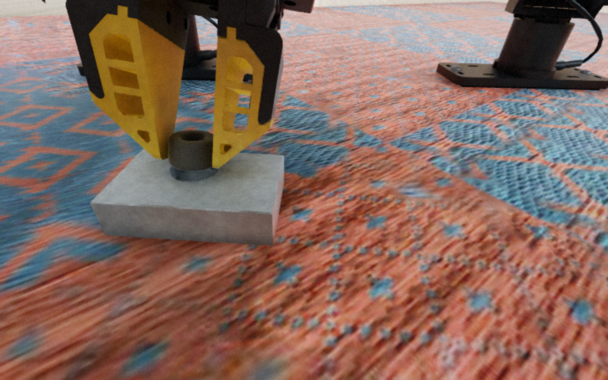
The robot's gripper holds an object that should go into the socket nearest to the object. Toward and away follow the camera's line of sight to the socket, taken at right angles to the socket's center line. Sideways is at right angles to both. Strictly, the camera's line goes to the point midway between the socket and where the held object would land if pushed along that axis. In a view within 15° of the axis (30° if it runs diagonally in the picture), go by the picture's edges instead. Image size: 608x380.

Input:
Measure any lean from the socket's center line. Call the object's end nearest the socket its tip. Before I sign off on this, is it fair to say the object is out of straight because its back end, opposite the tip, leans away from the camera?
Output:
Yes
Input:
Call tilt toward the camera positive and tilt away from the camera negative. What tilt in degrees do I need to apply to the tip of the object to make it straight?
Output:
-5.8°
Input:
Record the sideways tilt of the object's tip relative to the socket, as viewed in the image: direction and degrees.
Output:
Left, 6.0°
